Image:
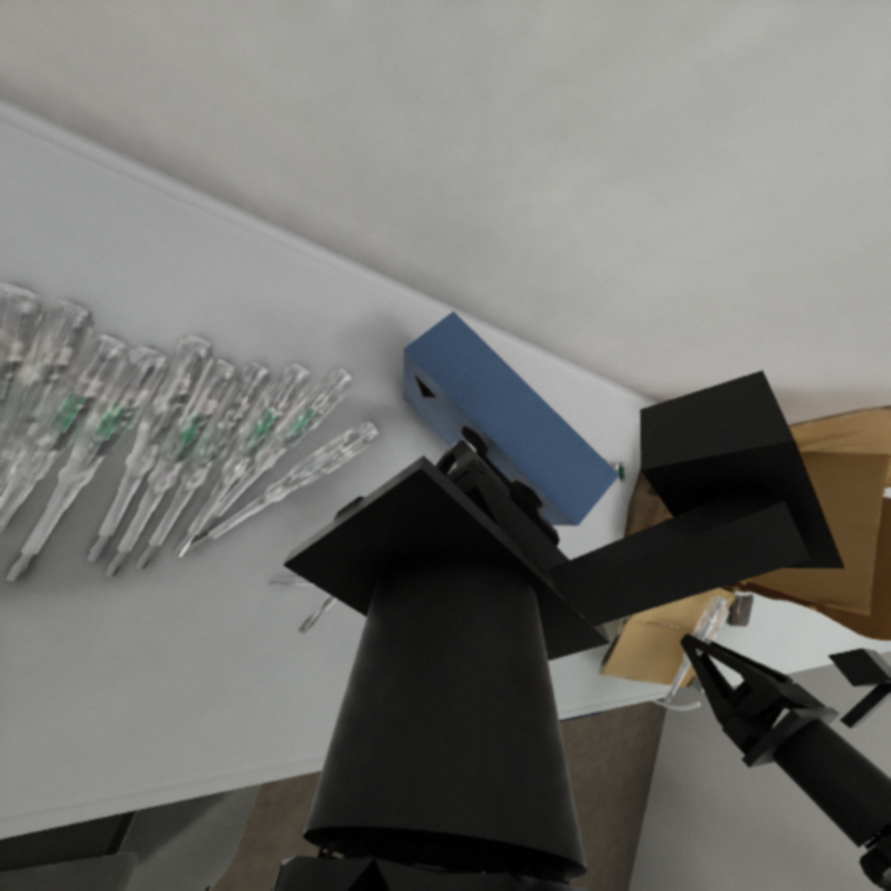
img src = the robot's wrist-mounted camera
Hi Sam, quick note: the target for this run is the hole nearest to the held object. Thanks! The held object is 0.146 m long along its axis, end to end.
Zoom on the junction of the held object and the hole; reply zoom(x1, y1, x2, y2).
zoom(410, 380, 550, 520)
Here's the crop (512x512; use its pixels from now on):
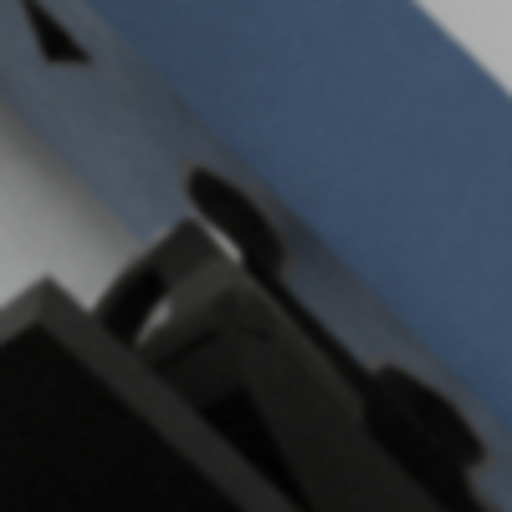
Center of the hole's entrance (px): [236, 222]
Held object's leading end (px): [218, 237]
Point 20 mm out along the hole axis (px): [156, 297]
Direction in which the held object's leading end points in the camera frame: [0.67, -0.73, 0.12]
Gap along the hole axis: 5.5 mm
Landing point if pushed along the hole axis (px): [240, 217]

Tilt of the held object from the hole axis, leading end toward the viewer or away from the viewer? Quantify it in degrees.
9 degrees toward

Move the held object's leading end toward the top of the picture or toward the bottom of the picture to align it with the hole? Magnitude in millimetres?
0.2 mm down

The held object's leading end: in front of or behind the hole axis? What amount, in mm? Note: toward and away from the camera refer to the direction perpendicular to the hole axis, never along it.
Hard to tell from this view: probably between 9.0 mm in front and 2.0 mm behind. A closer look or another angle would help.
